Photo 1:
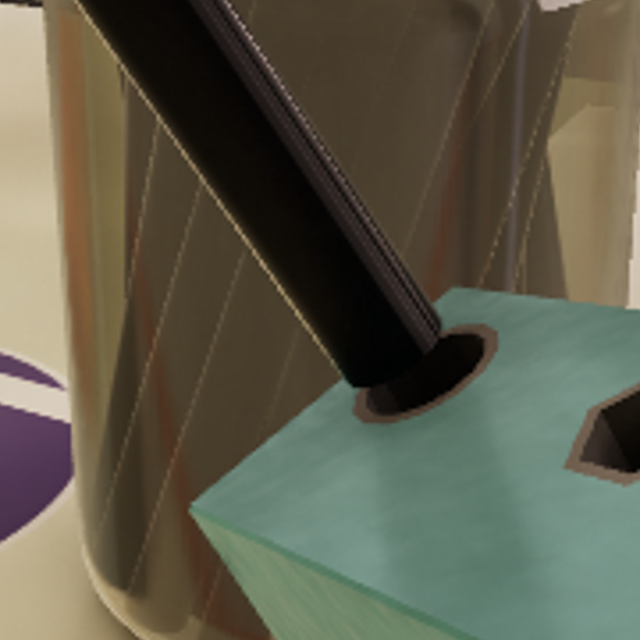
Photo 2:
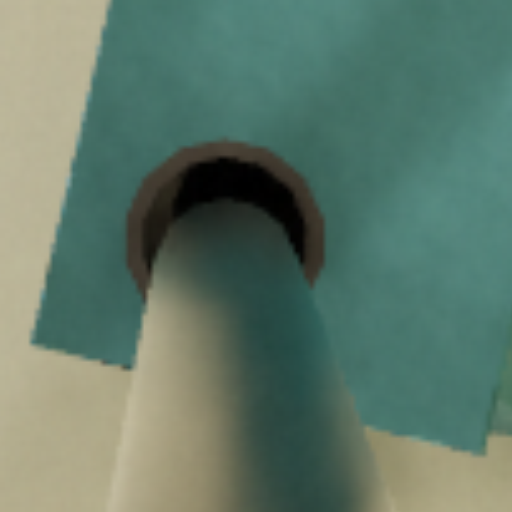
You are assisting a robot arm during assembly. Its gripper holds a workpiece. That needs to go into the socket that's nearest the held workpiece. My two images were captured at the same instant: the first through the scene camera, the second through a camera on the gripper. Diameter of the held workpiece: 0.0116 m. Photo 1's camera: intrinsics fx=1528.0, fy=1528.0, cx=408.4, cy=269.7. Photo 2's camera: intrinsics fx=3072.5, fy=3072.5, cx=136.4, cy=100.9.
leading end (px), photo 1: (393,349)
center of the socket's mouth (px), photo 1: (425,372)
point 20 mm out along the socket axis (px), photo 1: (328,206)
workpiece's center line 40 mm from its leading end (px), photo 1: (165,17)
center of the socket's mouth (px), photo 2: (224,240)
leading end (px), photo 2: (226,270)
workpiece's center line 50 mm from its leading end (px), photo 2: (232,334)
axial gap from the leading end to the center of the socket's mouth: 3.2 mm
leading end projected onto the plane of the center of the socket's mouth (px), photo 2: (228,266)
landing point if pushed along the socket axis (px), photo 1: (408,375)
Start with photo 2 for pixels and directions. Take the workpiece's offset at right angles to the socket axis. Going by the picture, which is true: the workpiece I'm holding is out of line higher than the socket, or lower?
lower
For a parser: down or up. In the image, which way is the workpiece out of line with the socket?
down
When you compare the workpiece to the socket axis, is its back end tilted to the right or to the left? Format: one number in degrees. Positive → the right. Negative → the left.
+4.5
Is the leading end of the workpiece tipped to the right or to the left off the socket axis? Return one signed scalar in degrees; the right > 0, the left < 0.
-4.5
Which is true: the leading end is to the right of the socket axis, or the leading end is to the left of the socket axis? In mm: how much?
right, 0.4 mm
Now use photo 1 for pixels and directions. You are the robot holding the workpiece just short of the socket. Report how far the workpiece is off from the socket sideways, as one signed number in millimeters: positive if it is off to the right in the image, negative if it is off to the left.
-1.6 mm
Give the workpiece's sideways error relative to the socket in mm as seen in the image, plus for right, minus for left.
-1.6 mm
